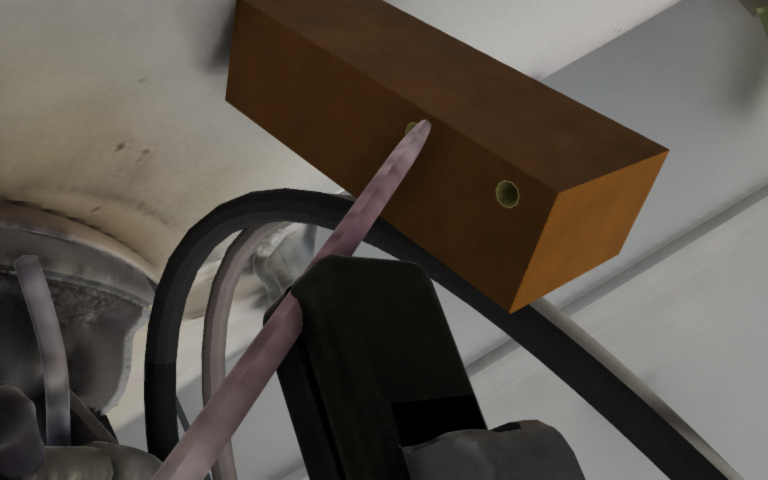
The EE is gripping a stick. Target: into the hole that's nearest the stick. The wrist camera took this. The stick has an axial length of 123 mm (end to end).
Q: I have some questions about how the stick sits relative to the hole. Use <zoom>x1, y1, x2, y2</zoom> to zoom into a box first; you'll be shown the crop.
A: <zoom>300, 20, 500, 220</zoom>
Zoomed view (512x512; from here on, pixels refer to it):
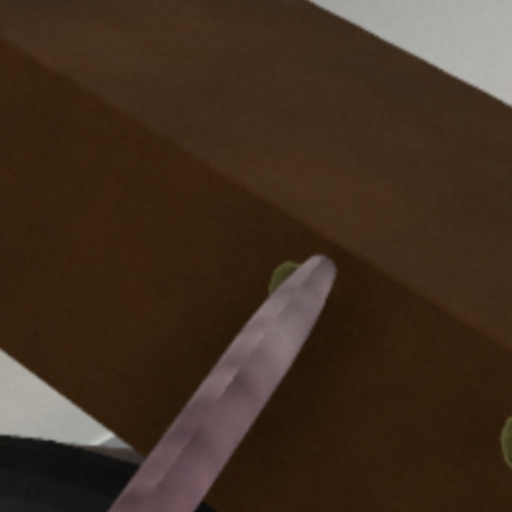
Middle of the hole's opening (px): [293, 294]
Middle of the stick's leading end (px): [320, 270]
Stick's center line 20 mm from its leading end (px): [242, 382]
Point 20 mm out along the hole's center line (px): [116, 335]
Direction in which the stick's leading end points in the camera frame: [0.32, -0.52, 0.79]
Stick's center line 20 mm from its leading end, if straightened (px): [135, 310]
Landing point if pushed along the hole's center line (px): [350, 263]

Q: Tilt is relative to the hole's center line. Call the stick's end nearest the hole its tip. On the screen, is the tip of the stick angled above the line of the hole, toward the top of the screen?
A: Yes

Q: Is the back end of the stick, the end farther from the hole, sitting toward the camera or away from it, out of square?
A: Toward the camera

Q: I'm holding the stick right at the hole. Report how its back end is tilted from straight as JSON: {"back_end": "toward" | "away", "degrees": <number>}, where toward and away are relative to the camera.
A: {"back_end": "toward", "degrees": 21}

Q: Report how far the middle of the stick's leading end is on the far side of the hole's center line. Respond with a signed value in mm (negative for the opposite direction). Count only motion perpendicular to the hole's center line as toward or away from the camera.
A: -6.8

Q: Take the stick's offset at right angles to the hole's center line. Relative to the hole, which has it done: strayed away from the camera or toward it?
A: toward

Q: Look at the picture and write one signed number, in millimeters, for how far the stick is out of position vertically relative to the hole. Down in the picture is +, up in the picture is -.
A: -1.4 mm
